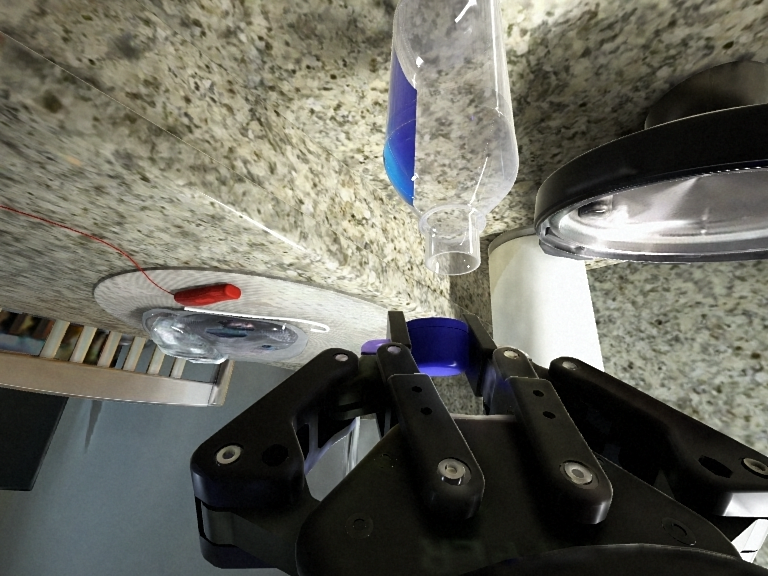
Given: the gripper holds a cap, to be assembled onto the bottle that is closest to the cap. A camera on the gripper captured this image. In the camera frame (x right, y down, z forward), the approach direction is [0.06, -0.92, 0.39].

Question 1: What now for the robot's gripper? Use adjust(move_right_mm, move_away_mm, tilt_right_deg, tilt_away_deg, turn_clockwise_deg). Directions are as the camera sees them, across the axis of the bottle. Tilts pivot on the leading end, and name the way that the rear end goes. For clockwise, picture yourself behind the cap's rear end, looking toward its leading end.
adjust(8.6, -6.7, -2, -1, 0)
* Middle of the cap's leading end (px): (433, 327)
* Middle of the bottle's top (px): (452, 263)
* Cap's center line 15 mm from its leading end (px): (434, 360)
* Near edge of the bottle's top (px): (453, 249)
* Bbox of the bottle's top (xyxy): [425, 250, 480, 275]
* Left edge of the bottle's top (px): (424, 264)
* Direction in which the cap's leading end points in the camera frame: [0.03, -0.92, 0.38]
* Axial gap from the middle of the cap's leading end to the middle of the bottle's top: 29 mm
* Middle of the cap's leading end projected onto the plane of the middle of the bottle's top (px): (434, 270)
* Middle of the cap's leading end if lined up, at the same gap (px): (453, 322)
